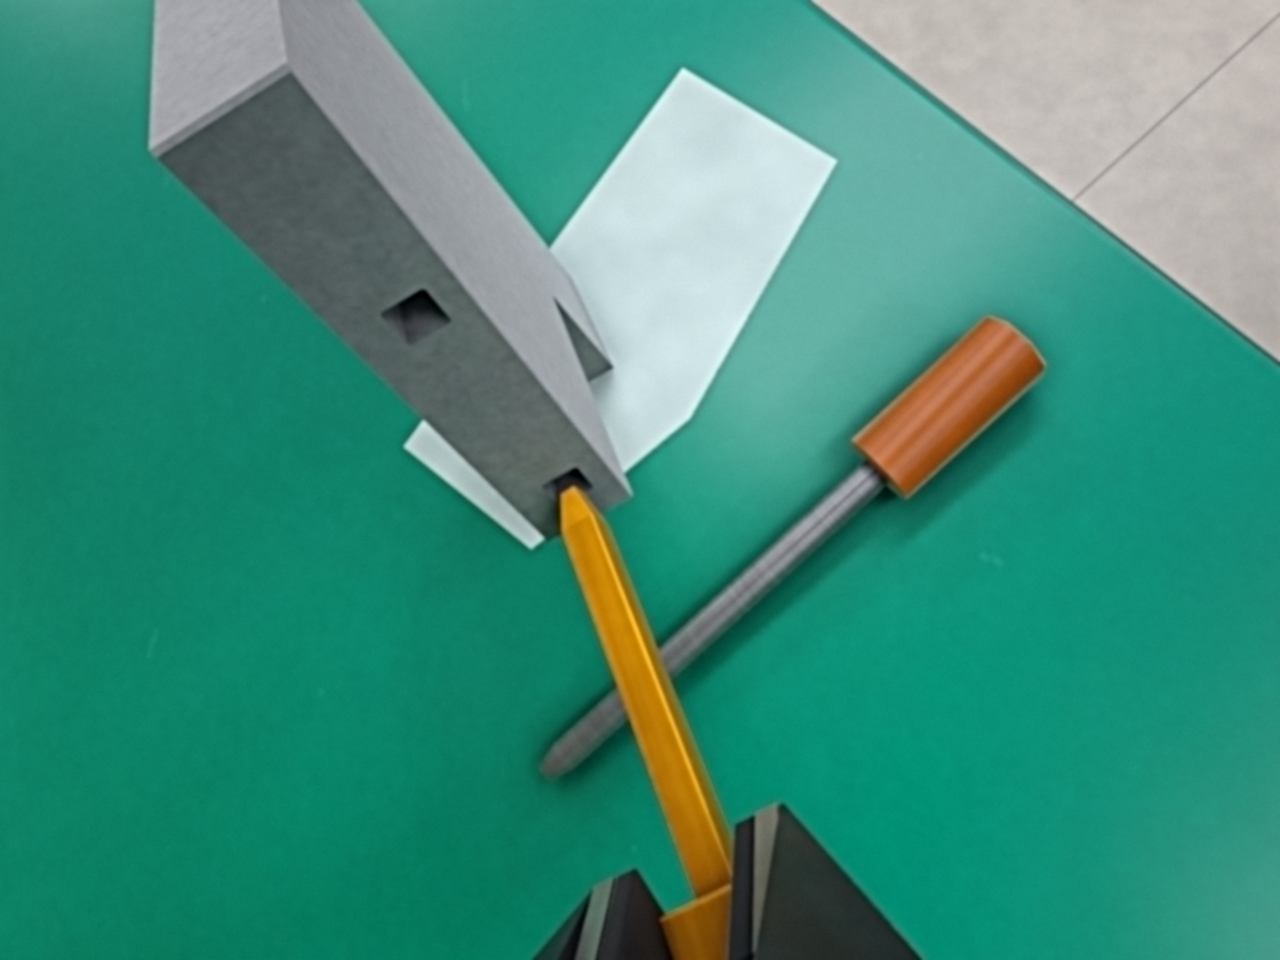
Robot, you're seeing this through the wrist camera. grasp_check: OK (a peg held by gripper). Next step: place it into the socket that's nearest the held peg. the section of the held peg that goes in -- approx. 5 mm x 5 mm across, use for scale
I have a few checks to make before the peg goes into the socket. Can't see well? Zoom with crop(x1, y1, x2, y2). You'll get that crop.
crop(460, 390, 710, 640)
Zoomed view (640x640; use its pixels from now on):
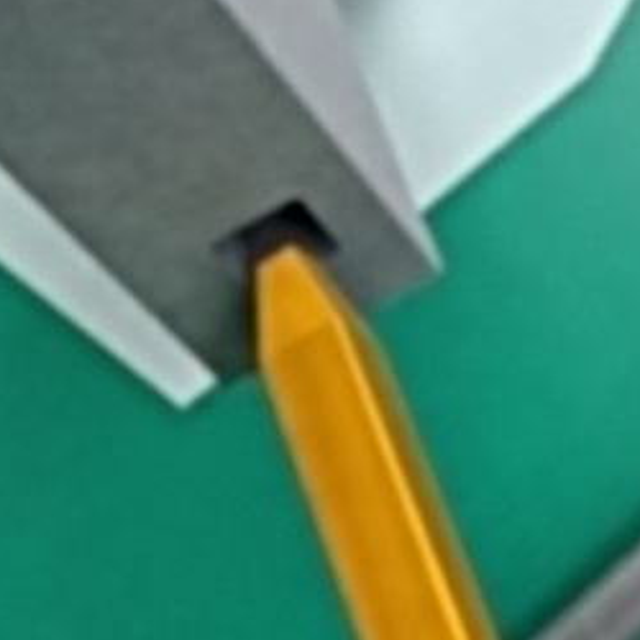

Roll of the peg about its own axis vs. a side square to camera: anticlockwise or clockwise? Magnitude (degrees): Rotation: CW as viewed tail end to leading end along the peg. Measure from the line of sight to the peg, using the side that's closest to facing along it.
Anticlockwise, 19°

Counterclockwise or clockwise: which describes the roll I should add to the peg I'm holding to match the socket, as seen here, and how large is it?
Clockwise, 5°.

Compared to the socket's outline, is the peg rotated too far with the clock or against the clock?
against

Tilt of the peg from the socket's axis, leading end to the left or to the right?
Left

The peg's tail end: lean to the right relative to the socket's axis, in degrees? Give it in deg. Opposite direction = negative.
2

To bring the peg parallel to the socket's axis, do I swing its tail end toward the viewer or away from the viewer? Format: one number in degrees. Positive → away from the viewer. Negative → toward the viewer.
-8

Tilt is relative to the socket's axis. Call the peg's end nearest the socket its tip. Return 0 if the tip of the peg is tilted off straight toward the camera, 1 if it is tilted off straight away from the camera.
0

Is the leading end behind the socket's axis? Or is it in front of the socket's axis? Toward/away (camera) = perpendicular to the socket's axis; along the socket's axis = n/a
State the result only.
In front

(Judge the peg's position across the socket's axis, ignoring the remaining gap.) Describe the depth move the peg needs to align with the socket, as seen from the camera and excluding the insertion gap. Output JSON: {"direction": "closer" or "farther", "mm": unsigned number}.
{"direction": "farther", "mm": 2.0}
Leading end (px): [284, 261]
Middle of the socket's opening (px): [275, 247]
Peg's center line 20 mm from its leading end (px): [409, 588]
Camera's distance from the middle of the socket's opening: 13.2 cm
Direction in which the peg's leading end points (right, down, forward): [-0.34, -0.80, 0.50]
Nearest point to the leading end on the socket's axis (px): [288, 284]
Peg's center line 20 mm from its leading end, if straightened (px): [390, 566]
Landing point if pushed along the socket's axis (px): [271, 224]
